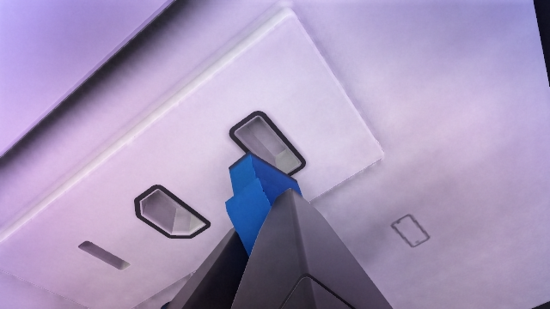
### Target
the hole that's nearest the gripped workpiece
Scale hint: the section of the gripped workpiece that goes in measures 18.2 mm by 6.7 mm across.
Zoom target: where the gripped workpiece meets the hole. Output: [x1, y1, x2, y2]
[190, 90, 330, 230]
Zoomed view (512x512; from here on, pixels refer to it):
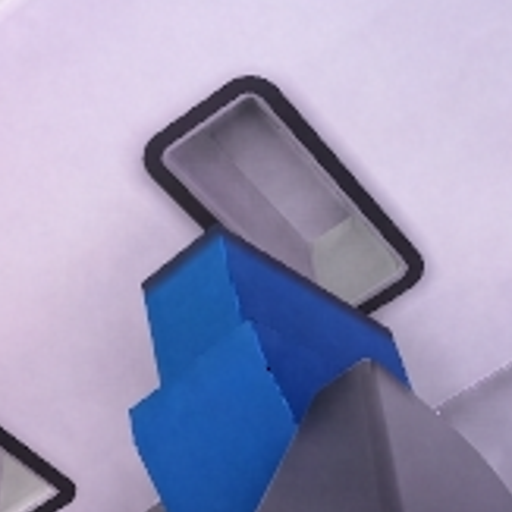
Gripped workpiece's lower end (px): (273, 308)
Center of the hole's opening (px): (290, 216)
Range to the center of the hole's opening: 8.7 cm
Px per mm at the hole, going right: 13.6
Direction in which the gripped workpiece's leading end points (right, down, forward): [-0.23, -0.71, 0.66]
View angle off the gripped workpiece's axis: 51°
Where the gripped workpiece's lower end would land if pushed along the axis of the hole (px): (260, 225)
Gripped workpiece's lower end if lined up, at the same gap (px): (306, 298)
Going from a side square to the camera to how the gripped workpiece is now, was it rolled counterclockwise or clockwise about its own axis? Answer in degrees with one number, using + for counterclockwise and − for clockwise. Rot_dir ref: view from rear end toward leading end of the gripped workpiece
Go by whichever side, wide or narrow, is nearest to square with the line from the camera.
31
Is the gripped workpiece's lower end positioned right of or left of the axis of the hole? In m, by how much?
0.0023 m left
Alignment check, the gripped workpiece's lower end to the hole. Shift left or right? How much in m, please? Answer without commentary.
0.0023 m right
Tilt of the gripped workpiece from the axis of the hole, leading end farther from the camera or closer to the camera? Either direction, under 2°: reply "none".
Closer
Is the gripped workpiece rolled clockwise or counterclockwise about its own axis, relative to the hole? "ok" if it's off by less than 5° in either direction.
Counterclockwise
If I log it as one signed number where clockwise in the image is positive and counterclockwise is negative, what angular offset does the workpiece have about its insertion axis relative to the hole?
-7°
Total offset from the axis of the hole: 0.0023 m
